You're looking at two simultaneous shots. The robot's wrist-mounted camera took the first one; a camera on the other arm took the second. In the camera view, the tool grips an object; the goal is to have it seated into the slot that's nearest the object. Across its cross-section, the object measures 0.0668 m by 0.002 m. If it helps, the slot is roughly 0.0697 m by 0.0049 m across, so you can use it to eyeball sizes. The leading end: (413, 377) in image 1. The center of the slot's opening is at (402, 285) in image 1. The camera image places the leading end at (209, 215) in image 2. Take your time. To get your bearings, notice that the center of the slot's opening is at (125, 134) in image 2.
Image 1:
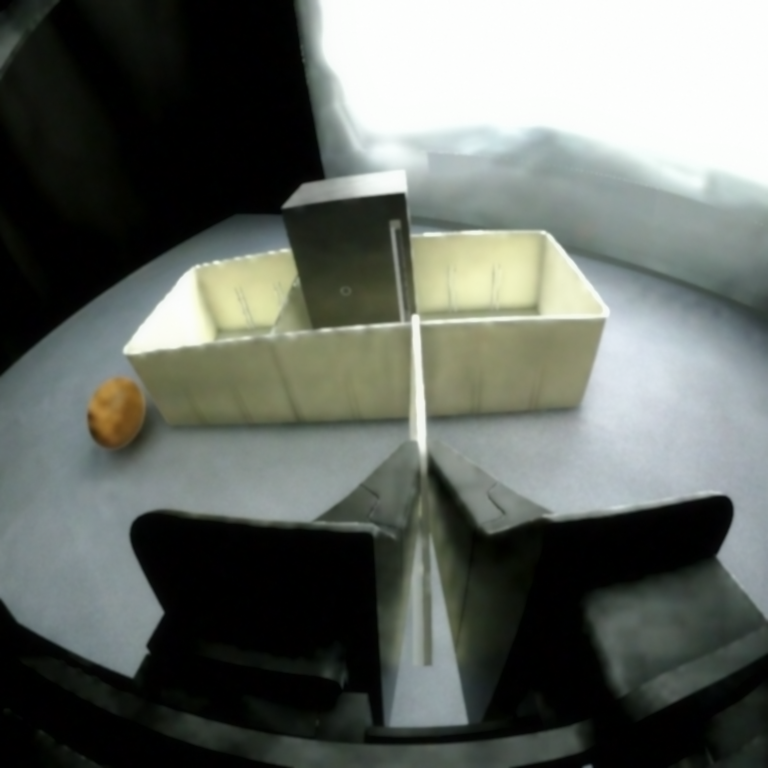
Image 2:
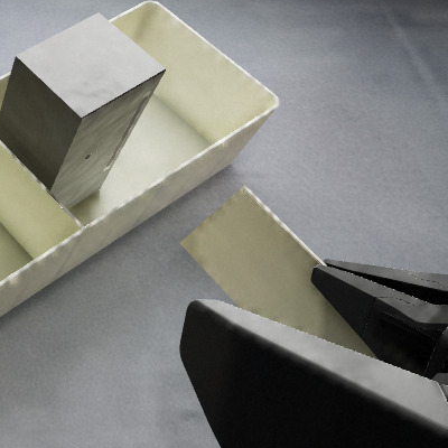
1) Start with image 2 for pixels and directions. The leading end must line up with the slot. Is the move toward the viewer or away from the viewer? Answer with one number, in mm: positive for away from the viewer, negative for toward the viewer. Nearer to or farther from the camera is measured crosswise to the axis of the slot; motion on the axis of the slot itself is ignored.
-8.0
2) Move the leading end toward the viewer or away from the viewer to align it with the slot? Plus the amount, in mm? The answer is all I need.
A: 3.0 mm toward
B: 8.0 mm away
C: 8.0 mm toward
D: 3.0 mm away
C
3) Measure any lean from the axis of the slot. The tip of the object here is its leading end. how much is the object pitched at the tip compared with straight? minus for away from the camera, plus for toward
+4°
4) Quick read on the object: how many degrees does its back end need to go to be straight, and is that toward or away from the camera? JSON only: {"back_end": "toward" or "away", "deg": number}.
{"back_end": "toward", "deg": 4}
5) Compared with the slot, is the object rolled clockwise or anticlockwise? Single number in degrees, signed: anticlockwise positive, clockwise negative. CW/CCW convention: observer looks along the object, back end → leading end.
-5
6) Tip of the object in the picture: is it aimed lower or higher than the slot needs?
higher
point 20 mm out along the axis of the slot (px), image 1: (402, 304)
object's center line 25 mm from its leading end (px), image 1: (415, 424)
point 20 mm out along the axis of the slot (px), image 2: (148, 155)
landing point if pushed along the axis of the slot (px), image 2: (126, 138)
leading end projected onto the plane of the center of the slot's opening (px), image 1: (410, 295)
